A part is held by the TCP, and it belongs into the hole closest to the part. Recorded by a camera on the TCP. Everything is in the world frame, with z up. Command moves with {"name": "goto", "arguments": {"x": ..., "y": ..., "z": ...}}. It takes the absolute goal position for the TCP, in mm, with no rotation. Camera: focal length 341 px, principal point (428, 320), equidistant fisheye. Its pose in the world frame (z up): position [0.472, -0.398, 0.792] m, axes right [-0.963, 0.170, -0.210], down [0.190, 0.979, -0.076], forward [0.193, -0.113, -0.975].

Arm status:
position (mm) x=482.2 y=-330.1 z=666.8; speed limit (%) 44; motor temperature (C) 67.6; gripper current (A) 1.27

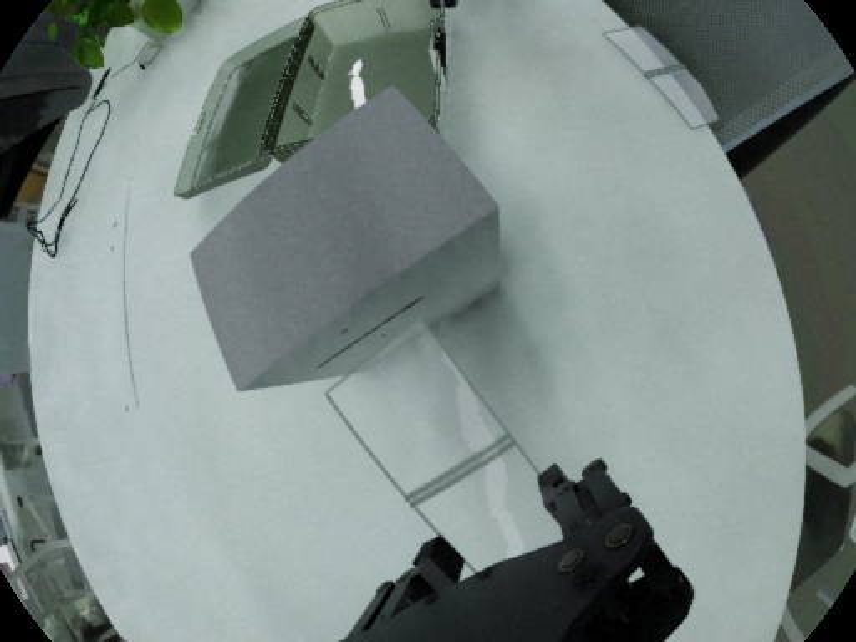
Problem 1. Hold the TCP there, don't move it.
{"name": "goto", "arguments": {"x": 482.2, "y": -330.1, "z": 666.8}}
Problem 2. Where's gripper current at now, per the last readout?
1.27 A
